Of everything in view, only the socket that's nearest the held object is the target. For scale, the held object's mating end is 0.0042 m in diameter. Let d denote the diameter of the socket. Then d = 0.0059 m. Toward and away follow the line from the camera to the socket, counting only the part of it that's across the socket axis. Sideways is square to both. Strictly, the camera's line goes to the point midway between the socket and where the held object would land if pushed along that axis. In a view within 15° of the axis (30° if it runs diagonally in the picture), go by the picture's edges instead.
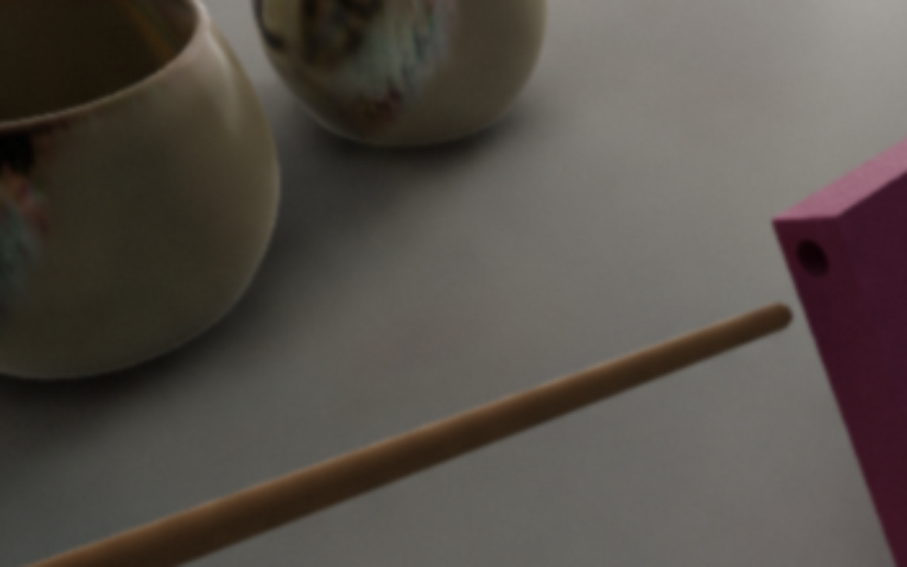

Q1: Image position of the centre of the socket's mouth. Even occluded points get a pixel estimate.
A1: (812, 258)
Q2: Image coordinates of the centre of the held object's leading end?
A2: (789, 312)
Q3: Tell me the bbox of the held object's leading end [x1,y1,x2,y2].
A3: [781, 298, 797, 325]
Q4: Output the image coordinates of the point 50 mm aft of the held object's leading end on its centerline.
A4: (433, 444)
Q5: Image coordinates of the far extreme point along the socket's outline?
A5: (801, 266)
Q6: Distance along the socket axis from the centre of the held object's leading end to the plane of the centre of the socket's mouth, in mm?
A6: 7 mm
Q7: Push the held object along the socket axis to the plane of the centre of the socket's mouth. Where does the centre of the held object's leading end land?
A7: (820, 290)
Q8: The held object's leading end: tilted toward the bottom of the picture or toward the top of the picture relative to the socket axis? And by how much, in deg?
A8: Down, 12 deg
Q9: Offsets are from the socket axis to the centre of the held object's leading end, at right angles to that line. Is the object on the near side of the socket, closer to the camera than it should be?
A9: No
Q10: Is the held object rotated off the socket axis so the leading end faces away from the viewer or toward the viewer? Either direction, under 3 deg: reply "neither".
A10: Toward
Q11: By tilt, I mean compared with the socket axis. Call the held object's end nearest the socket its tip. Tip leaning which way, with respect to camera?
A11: Toward the camera.
